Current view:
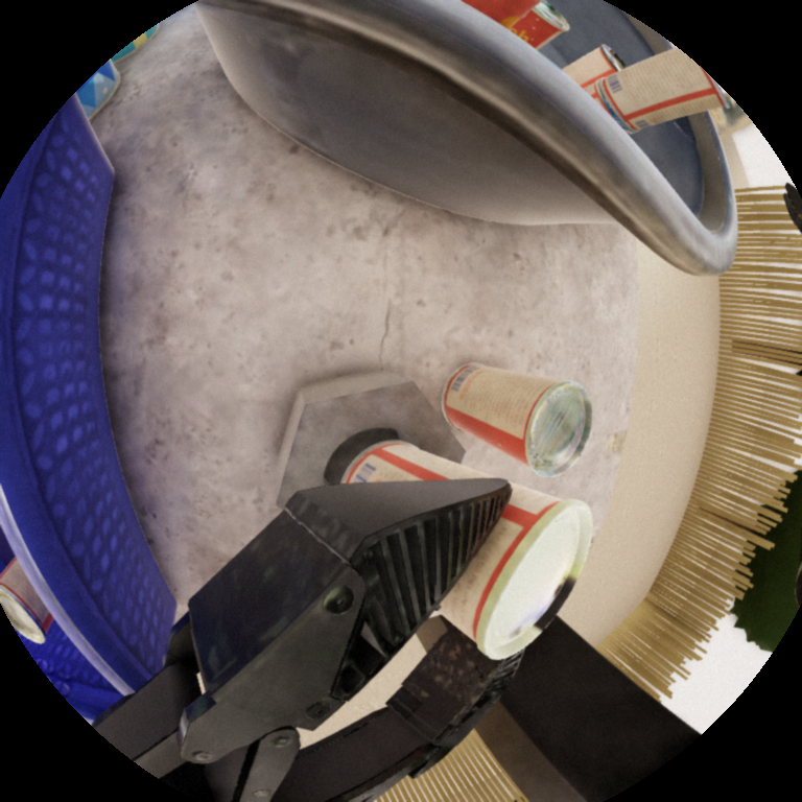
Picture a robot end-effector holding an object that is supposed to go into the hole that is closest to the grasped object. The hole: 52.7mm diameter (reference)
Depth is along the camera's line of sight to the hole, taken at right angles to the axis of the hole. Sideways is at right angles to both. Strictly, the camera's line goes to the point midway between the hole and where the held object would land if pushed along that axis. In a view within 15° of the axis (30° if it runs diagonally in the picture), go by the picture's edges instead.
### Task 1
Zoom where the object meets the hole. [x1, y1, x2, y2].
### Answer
[210, 462, 550, 802]
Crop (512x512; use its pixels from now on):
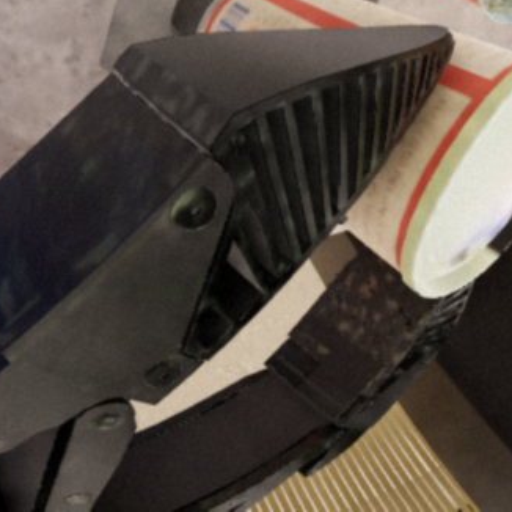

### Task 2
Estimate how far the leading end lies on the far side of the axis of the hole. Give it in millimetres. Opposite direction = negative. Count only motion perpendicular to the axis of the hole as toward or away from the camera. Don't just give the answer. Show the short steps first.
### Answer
Leading end at (267, 45), hole at (251, 26)
Gap along the axis ≈ 7.8 mm
Pushed straight in, it lands at (260, 35)
Its miss has a component of 11.6 px to the far side
Scale that way ≈ 2.6 px/mm
Offset = 11.6 / 2.6 = 4.5 mm
Answer: 4.5
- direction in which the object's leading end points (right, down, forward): [-0.53, -0.09, 0.84]
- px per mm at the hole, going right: 3.1
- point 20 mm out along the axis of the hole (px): (271, 56)
